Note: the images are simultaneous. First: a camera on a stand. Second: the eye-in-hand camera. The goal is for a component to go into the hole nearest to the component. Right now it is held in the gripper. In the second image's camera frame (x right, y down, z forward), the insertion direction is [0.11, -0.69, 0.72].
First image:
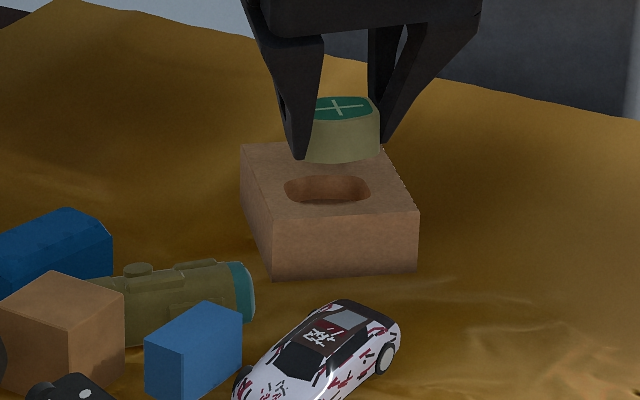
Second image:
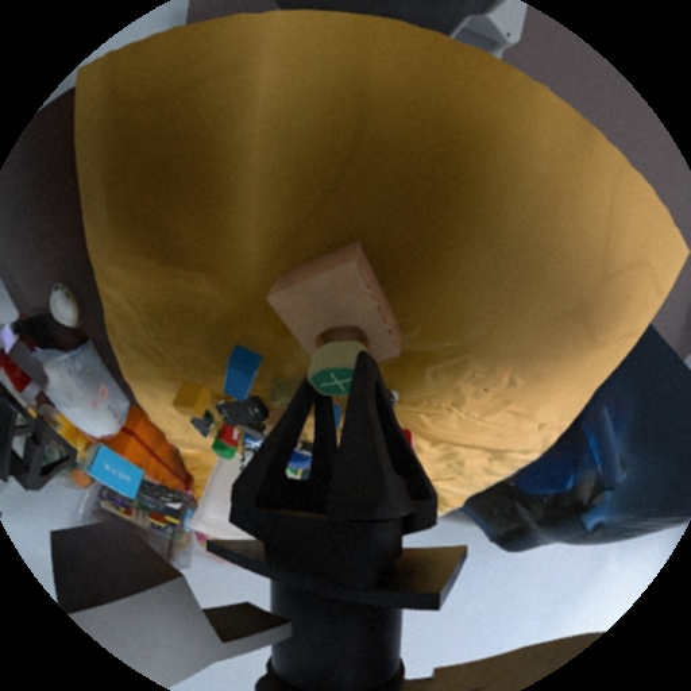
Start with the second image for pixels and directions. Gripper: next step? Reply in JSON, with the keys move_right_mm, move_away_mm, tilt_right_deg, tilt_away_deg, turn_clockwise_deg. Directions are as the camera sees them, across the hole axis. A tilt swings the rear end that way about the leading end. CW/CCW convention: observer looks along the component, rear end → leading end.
{"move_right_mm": -1.7, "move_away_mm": 3.4, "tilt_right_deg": 2, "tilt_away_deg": -1, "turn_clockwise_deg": 0}
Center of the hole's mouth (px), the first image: (326, 189)
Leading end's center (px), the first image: (336, 149)
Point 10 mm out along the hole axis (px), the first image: (327, 164)
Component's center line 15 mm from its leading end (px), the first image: (335, 110)
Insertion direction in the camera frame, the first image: [-0.03, 0.90, 0.44]
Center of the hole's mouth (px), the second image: (341, 343)
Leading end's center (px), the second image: (342, 358)
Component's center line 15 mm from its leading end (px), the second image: (337, 380)
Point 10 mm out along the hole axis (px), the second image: (339, 355)
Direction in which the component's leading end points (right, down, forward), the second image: [0.14, -0.69, 0.71]
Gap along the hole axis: 15.1 mm
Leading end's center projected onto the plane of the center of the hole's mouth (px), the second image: (345, 339)
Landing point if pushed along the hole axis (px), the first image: (334, 186)
